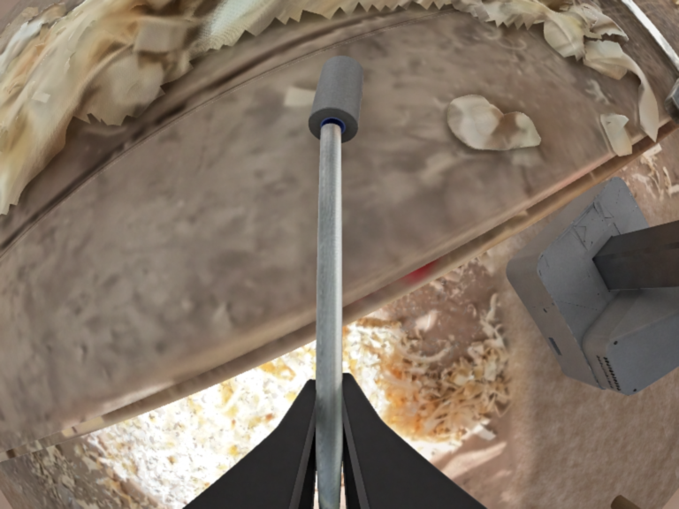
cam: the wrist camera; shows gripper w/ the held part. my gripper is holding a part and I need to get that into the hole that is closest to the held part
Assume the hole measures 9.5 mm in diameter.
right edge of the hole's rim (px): (344, 128)
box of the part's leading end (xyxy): [320, 121, 340, 135]
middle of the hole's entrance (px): (333, 126)
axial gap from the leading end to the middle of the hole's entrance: 1.7 mm
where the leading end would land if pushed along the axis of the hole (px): (331, 126)
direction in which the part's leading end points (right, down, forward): [0.00, -0.93, 0.37]
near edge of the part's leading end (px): (332, 121)
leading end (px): (330, 128)
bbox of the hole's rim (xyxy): [321, 118, 344, 134]
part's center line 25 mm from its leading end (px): (330, 177)
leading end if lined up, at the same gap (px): (332, 129)
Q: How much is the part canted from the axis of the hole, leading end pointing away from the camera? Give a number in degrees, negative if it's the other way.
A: -2
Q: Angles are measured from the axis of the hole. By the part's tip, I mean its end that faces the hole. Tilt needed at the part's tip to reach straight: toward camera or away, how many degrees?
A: Away, 2°
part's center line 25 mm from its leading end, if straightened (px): (322, 174)
